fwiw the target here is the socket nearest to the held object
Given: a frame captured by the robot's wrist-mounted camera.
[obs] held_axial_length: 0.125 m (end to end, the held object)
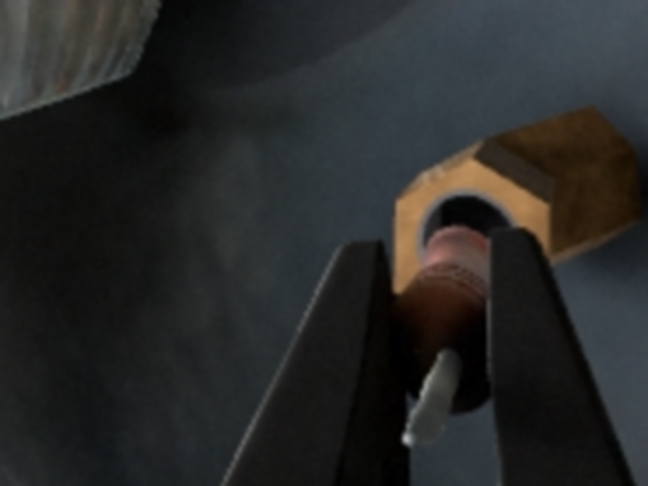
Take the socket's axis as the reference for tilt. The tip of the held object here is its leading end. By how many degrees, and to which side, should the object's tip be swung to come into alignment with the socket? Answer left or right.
3 degrees, right

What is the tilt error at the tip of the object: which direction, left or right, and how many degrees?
Left, 3°

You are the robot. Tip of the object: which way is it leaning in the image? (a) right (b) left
b

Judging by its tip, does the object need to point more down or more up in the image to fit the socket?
up

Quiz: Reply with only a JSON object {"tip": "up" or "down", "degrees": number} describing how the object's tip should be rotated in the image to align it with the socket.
{"tip": "up", "degrees": 5}

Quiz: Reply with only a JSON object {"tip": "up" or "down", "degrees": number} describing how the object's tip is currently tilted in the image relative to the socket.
{"tip": "down", "degrees": 5}
